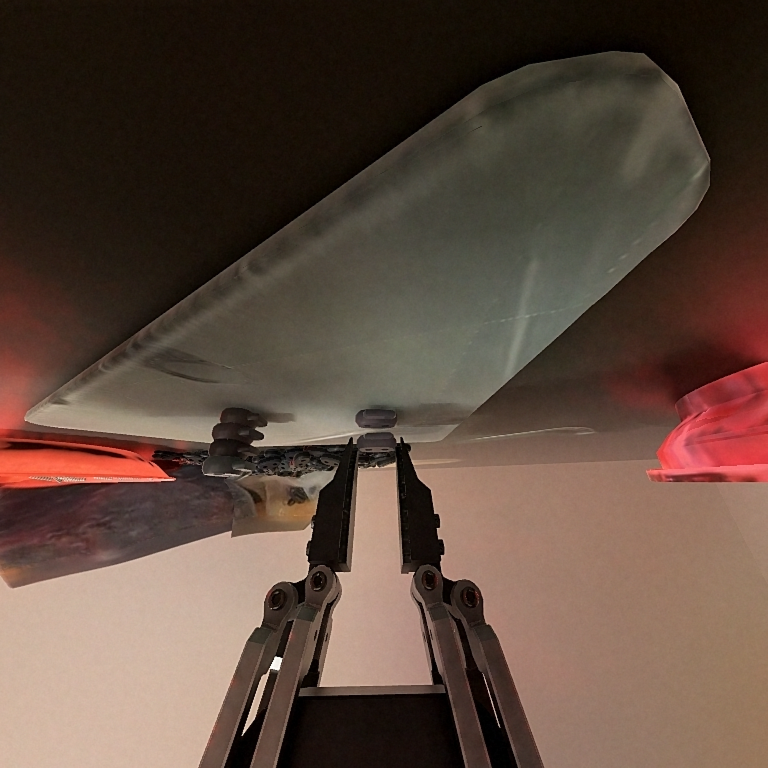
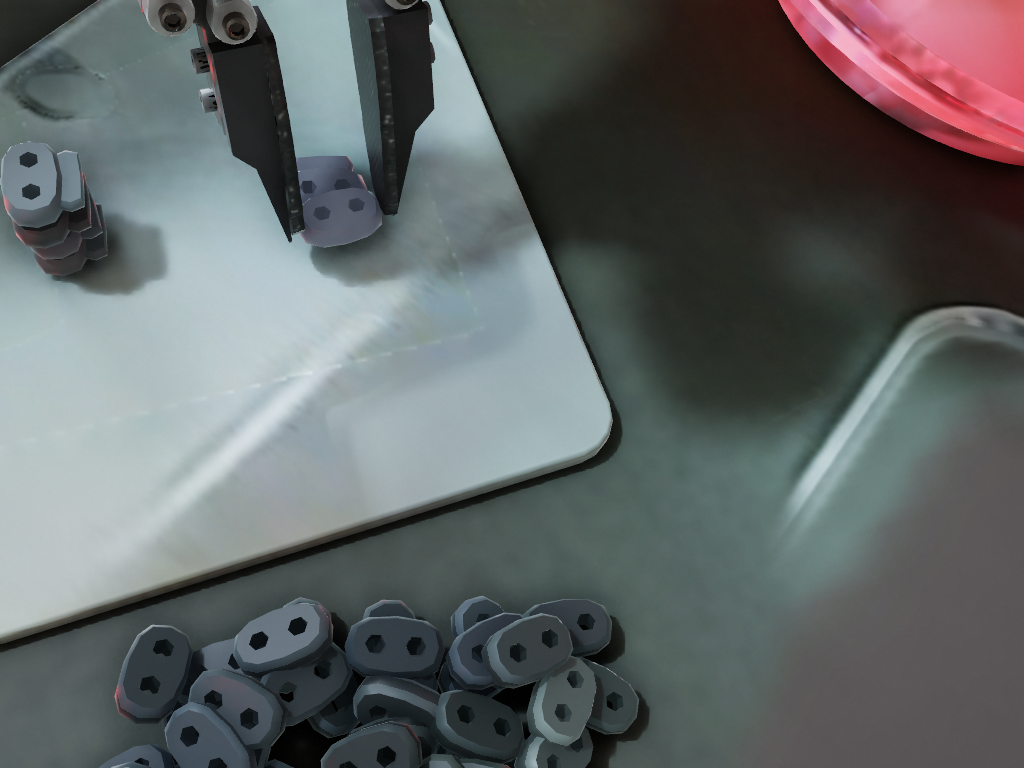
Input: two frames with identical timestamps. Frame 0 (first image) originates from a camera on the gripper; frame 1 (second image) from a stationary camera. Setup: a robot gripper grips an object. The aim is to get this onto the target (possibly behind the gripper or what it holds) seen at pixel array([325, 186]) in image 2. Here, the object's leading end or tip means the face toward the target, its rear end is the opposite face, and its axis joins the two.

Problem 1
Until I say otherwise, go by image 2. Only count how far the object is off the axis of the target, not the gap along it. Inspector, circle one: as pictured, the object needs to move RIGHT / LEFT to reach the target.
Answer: Left
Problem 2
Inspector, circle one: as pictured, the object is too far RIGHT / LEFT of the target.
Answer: Right
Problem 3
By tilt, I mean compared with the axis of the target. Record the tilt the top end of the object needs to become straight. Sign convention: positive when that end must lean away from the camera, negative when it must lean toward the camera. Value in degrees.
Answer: -4°
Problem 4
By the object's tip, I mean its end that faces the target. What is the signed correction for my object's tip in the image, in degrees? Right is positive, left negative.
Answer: -2°
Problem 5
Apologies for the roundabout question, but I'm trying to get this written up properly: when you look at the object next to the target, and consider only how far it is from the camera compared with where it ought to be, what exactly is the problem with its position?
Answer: It's too close to the camera
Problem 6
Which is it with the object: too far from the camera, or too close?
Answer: Too close to the camera, 13.7 mm.
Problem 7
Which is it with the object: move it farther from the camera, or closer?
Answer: Move it farther from the camera, 13.7 mm.
